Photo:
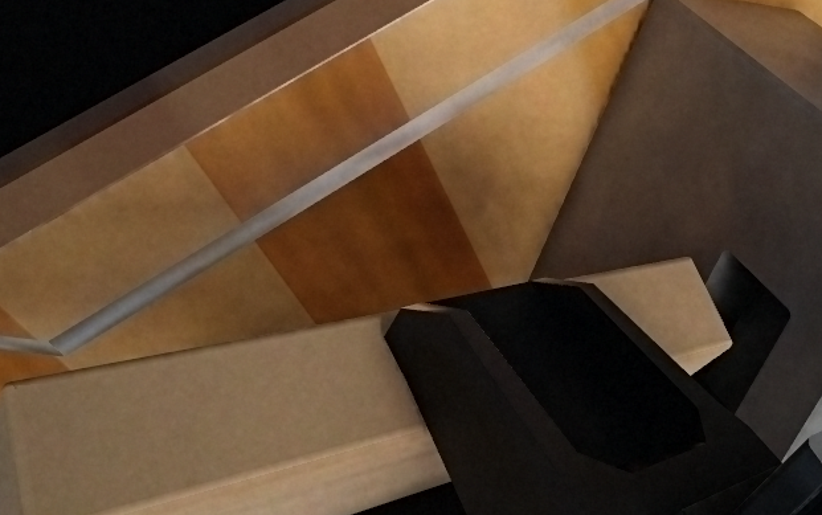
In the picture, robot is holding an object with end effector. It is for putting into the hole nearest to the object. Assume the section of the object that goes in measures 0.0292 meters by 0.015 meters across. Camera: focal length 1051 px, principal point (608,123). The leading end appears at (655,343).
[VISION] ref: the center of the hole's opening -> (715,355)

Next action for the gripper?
Swing the object's tail end 2° toward the top of the picture, pivoting on its leading end. Turn it 23° anticlockwise, as seen from its tail end. Move the object 3.1 mm toward the bottom of the picture and 2.5 mm toward the viewer. Then slide it straight in.
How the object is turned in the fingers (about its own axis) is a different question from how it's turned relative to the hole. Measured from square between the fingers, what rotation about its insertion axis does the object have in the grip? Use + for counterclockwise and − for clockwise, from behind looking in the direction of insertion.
-11°
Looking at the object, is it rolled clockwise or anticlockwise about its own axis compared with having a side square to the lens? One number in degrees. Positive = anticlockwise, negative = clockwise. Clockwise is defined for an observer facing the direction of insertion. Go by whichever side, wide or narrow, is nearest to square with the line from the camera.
18
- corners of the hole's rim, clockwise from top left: (725,247), (792,313), (706,462), (648,391)
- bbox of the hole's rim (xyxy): [648, 247, 792, 462]
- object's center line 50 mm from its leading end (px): (359,404)
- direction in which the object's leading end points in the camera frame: [0.73, 0.00, 0.68]
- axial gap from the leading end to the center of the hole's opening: 10.1 mm
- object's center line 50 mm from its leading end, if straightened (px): (357,387)
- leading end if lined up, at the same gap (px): (670,362)
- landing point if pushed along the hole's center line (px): (700,336)
